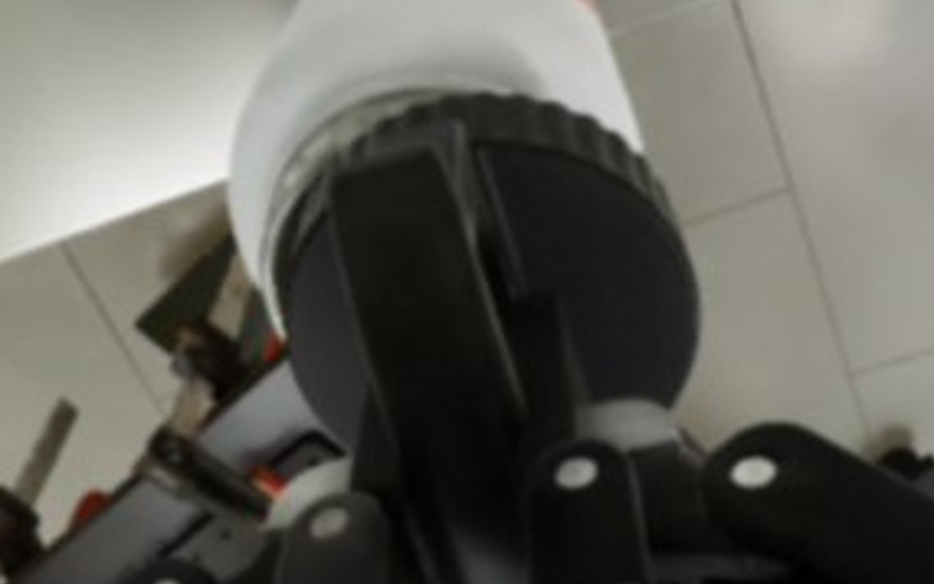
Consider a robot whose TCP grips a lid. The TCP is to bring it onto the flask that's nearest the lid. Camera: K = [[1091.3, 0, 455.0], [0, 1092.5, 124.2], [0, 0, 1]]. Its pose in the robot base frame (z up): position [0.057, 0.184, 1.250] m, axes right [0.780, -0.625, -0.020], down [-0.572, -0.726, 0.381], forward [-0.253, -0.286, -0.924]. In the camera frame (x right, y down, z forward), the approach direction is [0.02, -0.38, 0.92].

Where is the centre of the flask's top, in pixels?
(428, 282)
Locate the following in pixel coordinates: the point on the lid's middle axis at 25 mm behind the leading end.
(486, 345)
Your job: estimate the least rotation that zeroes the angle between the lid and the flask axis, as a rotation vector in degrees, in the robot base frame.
[1, 1, 0]
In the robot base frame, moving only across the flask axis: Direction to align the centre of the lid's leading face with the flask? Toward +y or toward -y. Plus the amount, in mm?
+y, 3.3 mm
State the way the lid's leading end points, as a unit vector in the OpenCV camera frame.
[0.05, -0.38, 0.92]
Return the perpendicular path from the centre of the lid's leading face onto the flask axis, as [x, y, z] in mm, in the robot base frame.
[-11.5, 3.3, 0.0]
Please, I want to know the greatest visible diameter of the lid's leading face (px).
382 px
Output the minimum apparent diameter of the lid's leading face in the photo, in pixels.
332 px
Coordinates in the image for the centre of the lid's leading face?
(489, 266)
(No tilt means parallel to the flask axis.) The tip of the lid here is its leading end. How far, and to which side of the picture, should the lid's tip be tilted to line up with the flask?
2° to the left
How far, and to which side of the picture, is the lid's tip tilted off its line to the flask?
2° to the right
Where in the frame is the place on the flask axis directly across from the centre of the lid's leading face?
(428, 288)
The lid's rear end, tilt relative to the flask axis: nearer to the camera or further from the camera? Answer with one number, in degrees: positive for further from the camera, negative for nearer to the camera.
0
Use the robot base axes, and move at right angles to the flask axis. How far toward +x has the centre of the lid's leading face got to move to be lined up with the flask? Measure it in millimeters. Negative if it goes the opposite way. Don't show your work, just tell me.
-11.5
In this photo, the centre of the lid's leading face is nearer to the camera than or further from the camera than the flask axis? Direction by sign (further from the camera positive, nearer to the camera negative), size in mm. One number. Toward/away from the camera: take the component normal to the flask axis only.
-4.9
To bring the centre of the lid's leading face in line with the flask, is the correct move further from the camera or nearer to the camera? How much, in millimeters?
further, 4.9 mm
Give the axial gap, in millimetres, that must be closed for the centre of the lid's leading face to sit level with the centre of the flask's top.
2.0 mm
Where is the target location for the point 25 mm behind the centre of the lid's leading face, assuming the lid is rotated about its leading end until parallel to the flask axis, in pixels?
(490, 345)
